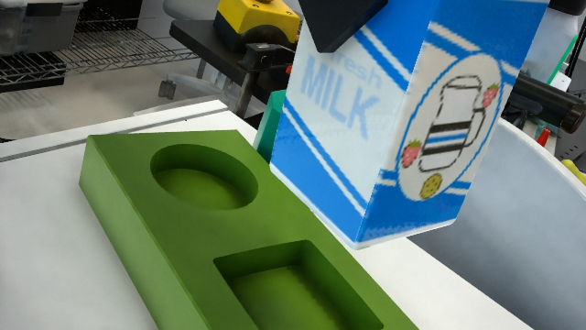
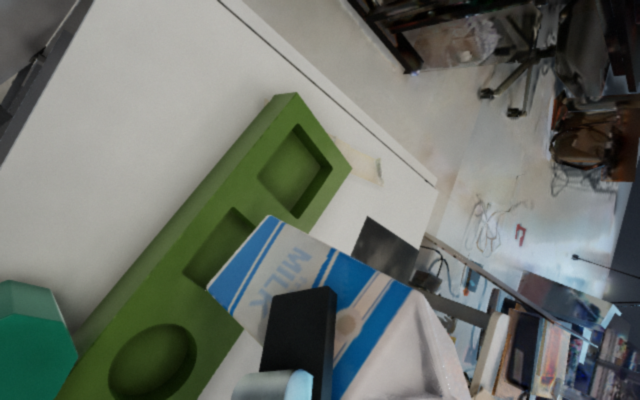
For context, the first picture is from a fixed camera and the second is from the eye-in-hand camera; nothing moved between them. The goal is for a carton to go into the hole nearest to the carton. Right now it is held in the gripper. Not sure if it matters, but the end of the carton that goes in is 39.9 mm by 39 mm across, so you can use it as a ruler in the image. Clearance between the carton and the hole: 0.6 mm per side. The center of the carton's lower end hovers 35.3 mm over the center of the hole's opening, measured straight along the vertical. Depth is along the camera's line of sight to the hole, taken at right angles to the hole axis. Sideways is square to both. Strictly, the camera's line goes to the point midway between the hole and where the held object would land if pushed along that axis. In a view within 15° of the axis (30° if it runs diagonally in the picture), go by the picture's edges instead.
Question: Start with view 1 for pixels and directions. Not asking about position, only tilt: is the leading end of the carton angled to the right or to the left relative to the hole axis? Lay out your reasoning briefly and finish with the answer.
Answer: Leading end at (359, 198)
50 mm back along its center line: (416, 24)
If it were straight, that would be at (440, 33)
The difference has a component of 25.4 px to the left
At about 4.23 px/mm, that's 25.4 / 4.23 = 6.0 mm
Its tail end leans asin(6.0 / 50) = 7° that way, so its leading end points to the right
So: Right
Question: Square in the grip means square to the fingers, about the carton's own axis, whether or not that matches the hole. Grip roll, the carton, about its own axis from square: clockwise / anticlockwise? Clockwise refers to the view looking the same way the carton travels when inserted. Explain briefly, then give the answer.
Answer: Across its leading end, its midline runs from (318, 163) to (407, 239)
Square in the fingers, that would run from (316, 163) to (408, 238)
So it's rolled about 2° clockwise
So: Clockwise
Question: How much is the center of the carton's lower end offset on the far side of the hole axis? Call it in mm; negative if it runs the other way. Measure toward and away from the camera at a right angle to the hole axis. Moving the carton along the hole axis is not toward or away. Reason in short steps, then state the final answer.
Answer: View 1: leading end at (359, 198), hole at (298, 292)
View 2: leading end at (262, 271), hole at (233, 259)
Let g be the gap along the axis, d the offset away from view 1's camera, and s the offset to the right in view 1
s ≈ 4.0 mm
In view 1 it looks 30.7 mm out along the axis: 0.77 g + 0.64 d - 0.01 s = 30.7
In view 2 it looks 13.4 mm out along the axis: 0.54 g - 0.75 d - 0.38 s = 13.4
Solving: g = 35.3 mm, d = 5.5 mm
So: +5.5
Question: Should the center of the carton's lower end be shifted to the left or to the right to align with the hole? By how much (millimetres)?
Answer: 4.0 mm left
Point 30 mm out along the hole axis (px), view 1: (334, 215)
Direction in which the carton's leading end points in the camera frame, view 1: [-0.22, 0.86, 0.47]
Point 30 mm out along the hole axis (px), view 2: (265, 275)
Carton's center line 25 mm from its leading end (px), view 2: (295, 296)
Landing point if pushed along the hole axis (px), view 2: (224, 252)
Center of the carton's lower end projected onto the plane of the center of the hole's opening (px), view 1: (315, 287)
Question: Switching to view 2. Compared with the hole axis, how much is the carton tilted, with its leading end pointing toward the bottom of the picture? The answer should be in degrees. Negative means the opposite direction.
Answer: -6
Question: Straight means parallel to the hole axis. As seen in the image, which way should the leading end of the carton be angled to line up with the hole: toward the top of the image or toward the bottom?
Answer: bottom
